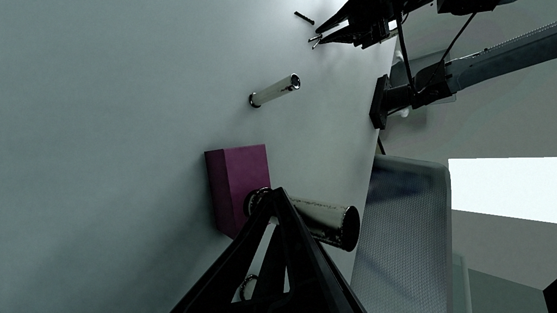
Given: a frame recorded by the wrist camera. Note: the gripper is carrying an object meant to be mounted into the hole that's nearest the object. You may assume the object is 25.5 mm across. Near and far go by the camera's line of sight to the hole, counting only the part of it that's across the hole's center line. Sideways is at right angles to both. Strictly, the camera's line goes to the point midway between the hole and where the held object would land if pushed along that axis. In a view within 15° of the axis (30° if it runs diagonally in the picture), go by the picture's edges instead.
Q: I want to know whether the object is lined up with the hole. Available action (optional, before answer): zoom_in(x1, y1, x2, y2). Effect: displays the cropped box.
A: zoom_in(160, 80, 360, 280)
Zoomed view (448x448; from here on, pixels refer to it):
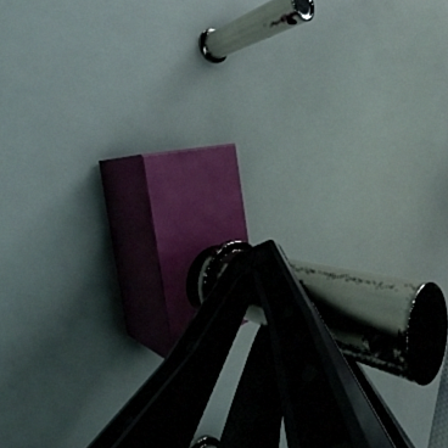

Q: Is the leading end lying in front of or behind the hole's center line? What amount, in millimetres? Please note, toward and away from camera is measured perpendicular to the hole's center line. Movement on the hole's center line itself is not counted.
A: In front, 12.7 mm

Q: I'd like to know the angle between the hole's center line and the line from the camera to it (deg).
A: 39 deg

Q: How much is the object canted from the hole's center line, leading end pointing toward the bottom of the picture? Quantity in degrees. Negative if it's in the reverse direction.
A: 0

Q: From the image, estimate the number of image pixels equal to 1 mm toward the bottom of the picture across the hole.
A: 2.7

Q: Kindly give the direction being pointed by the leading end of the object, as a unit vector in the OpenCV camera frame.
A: [-0.69, 0.04, 0.72]

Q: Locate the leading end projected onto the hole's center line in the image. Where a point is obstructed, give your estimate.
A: (255, 291)

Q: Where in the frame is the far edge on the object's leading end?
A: (257, 287)

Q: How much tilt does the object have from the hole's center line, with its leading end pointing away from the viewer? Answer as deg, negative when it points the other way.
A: 0

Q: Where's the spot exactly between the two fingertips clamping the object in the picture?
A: (278, 277)

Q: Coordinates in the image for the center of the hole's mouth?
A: (215, 279)

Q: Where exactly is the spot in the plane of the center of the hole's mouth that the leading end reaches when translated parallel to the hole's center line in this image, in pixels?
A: (190, 268)

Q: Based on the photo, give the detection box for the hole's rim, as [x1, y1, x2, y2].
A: [186, 245, 241, 314]

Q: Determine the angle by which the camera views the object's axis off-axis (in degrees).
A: 40 deg

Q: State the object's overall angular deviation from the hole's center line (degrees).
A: 0 deg
